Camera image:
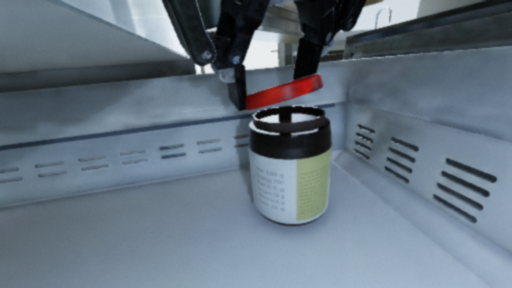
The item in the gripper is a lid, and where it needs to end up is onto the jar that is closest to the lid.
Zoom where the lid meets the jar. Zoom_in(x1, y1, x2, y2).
zoom_in(210, 10, 350, 150)
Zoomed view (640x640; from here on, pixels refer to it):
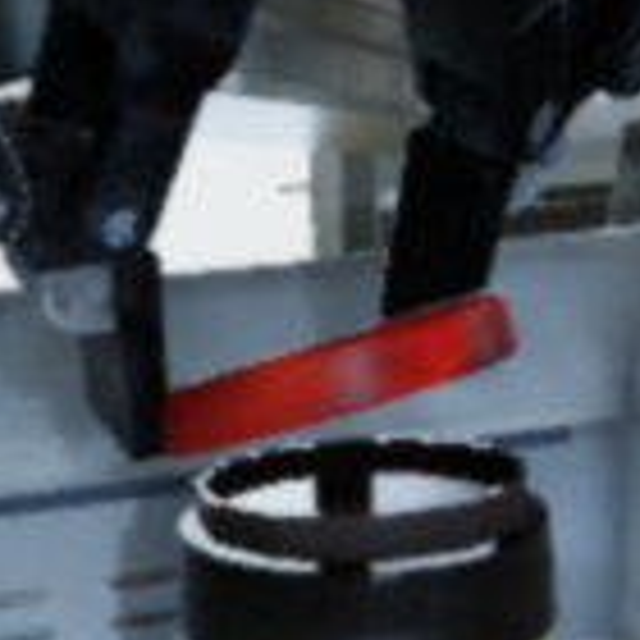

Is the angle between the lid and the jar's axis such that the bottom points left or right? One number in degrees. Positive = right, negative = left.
13

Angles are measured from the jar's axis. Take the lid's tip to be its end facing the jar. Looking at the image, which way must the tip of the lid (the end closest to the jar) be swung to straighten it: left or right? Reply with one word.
left

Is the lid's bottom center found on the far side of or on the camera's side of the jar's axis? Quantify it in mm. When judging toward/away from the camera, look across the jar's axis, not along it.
Unclear from this view: probably between 2.0 mm to the camera's side and 13.0 mm to the far side. A closer look or another angle would help.

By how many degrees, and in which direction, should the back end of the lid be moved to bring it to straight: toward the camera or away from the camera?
5°, toward the camera

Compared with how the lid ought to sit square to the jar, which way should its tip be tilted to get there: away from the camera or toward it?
Away from the camera
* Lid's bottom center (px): [333, 405]
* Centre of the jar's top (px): [357, 469]
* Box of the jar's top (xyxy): [194, 436, 528, 514]
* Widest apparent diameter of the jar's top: 334 px
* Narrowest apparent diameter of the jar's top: 76 px
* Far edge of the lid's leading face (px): [338, 394]
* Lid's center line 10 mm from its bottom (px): [319, 349]
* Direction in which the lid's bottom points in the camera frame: [0.29, 0.93, 0.24]
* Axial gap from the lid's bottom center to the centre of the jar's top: 10.0 mm
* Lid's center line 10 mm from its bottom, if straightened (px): [332, 347]
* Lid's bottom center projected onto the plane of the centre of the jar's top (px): [335, 460]
